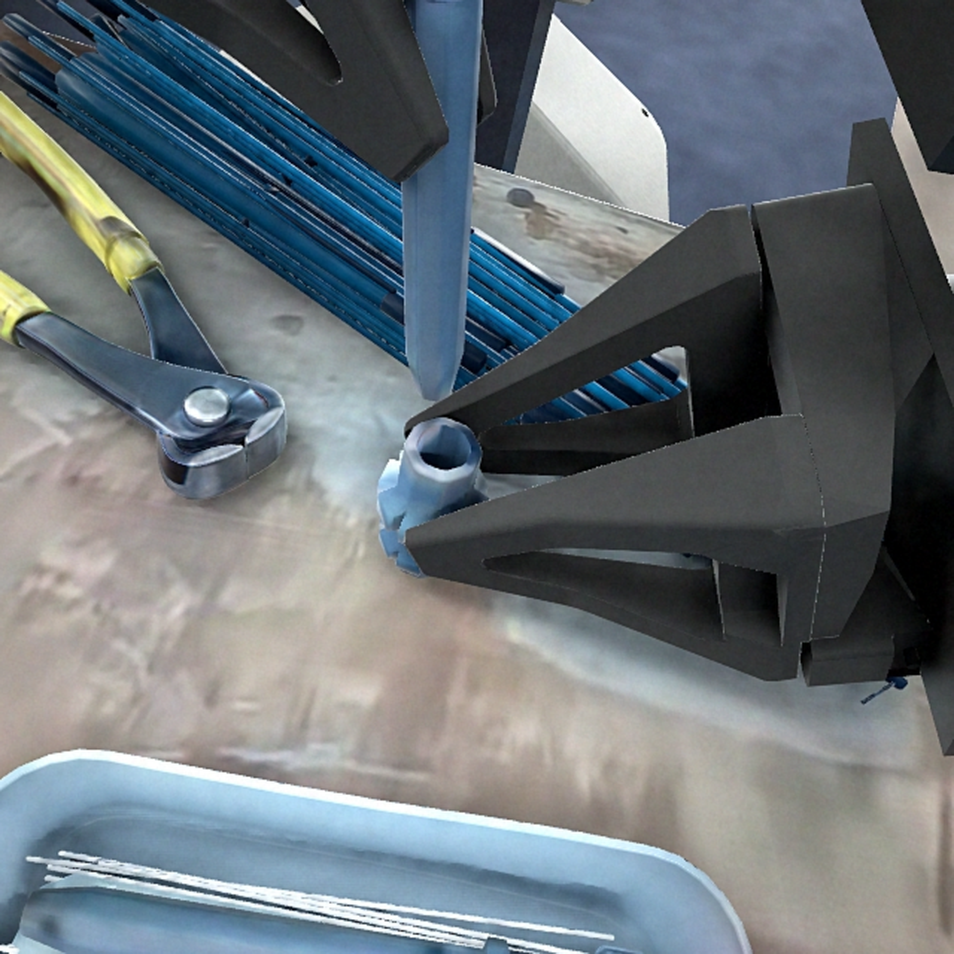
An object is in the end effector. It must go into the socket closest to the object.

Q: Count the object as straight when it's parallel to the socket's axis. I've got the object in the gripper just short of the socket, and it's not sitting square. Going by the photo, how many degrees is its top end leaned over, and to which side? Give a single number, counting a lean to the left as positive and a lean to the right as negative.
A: 7°
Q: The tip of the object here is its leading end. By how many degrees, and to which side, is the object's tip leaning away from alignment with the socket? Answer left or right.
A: 7 degrees, right
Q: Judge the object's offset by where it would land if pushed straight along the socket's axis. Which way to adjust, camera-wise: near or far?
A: Near.
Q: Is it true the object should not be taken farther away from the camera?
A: Yes
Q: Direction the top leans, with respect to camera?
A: Away from the camera.
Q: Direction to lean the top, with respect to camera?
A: Toward the camera.
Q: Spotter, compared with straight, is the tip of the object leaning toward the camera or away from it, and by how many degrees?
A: Toward the camera, 5°
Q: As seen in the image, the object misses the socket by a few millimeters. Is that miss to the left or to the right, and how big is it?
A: To the left, 4 mm
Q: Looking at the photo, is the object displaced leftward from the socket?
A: Yes
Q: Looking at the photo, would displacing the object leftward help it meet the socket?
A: No
